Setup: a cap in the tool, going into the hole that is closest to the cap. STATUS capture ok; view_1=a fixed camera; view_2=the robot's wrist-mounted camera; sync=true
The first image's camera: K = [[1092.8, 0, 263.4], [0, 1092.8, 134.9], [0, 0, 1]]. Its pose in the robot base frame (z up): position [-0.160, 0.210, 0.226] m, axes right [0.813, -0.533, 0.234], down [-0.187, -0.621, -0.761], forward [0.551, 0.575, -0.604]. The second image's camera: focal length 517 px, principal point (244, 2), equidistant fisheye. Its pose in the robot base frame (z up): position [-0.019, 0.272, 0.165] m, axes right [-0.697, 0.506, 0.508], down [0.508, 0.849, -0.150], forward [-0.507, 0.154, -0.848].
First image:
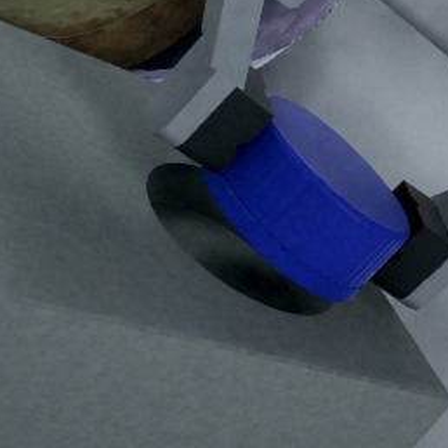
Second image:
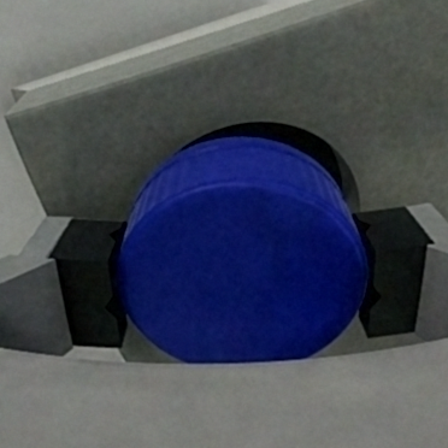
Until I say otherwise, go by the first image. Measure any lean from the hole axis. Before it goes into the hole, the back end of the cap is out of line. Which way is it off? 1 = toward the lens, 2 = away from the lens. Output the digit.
2

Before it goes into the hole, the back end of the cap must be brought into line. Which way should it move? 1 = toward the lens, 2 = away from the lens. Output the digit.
1

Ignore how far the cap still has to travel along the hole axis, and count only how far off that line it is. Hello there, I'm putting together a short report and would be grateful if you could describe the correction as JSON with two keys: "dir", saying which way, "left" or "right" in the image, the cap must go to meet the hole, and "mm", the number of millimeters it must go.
{"dir": "left", "mm": 4.2}

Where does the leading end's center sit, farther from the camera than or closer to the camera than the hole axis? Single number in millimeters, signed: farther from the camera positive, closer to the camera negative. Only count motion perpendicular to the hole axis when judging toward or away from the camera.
-0.1
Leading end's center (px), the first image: (277, 225)
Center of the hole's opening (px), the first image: (243, 235)
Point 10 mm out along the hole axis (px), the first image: (271, 197)
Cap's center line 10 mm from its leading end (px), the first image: (311, 190)
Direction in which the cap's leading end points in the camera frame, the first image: [-0.66, 0.70, 0.27]
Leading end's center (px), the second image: (239, 236)
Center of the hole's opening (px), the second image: (253, 227)
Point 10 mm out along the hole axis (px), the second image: (264, 252)
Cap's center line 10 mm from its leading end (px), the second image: (241, 265)
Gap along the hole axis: 6.2 mm
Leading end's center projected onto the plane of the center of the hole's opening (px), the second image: (234, 220)
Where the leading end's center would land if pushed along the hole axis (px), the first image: (260, 248)

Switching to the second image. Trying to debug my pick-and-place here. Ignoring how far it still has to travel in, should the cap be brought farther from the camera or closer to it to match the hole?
Farther

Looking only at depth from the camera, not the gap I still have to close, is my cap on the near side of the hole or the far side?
It's on the near side.

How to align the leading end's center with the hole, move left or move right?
Right

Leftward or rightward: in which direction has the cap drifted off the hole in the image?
Leftward
